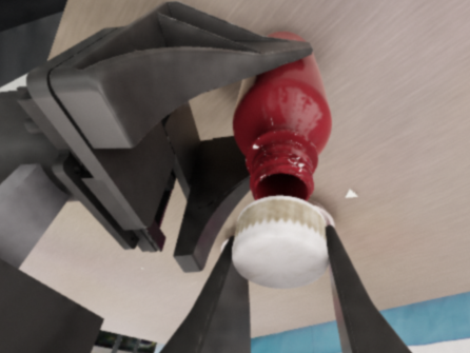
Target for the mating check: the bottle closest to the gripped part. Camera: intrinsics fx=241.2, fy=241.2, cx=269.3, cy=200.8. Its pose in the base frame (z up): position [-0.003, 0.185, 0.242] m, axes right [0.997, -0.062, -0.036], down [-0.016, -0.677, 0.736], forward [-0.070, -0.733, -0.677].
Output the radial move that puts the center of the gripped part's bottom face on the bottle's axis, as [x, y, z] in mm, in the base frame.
[-0.1, -2.8, 0.0]
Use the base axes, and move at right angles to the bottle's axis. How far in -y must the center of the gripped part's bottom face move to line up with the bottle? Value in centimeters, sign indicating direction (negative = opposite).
0.28
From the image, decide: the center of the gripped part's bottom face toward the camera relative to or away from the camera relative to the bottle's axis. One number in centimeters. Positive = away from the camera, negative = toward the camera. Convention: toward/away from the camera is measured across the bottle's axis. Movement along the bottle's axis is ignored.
-0.28
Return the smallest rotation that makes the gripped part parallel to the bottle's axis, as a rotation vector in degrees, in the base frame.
[5, 1, 0]
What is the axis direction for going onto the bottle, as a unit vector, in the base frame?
[0.00, 0.00, -1.00]
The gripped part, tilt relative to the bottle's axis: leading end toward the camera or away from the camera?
away
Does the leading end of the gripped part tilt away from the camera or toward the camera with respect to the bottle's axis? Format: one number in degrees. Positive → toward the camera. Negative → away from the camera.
-5
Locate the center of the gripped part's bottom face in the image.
(281, 228)
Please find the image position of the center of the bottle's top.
(281, 193)
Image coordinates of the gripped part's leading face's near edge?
(281, 195)
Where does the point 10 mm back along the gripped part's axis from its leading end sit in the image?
(280, 252)
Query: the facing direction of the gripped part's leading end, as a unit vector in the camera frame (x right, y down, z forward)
[0.07, -0.67, 0.74]
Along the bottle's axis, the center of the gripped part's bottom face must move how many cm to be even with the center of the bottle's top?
1.95 cm
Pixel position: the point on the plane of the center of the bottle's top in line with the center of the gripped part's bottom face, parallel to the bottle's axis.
(281, 188)
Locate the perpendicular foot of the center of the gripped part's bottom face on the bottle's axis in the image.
(281, 232)
